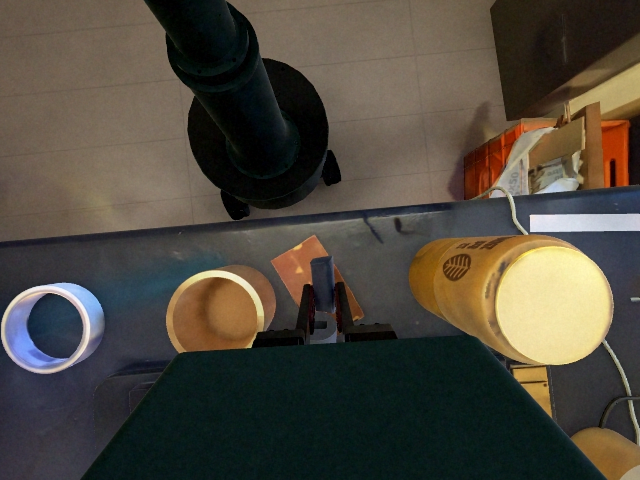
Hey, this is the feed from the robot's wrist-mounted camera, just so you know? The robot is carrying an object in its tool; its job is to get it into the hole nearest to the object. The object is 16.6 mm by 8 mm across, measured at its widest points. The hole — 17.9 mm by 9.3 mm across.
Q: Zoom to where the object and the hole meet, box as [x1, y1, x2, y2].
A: [260, 230, 390, 360]
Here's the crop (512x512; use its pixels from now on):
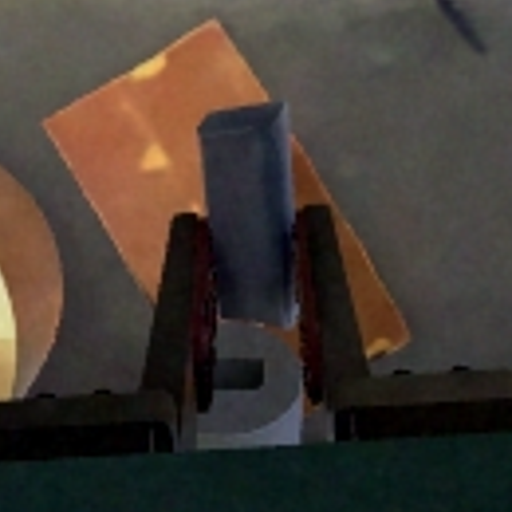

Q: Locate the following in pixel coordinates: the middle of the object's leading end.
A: (257, 316)

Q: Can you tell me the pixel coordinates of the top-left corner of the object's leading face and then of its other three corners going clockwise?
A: (227, 297), (300, 310), (289, 336), (214, 322)

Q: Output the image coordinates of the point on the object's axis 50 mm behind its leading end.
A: (240, 114)

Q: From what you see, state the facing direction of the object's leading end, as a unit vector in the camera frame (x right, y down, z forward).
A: [0.08, 0.89, 0.45]

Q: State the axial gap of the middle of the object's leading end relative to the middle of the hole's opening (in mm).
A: 21 mm

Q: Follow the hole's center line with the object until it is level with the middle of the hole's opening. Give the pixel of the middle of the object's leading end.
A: (256, 390)

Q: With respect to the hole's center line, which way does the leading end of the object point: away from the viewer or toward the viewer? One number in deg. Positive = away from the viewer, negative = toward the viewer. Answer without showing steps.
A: 0

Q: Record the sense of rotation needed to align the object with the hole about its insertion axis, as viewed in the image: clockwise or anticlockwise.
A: anticlockwise

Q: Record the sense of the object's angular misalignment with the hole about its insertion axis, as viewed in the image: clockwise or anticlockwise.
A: clockwise

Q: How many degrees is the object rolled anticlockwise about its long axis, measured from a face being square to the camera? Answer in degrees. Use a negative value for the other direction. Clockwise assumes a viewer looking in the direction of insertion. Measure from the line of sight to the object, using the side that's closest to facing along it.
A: -21

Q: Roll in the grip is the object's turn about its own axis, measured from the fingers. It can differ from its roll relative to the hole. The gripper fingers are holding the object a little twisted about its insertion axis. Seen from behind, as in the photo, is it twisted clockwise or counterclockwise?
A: Clockwise

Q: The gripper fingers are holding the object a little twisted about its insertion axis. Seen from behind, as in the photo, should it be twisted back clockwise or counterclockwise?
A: Counterclockwise

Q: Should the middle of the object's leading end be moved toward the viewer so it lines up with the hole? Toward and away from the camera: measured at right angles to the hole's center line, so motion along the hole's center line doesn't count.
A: no

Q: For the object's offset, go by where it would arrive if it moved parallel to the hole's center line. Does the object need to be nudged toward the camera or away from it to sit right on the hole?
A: Away from it
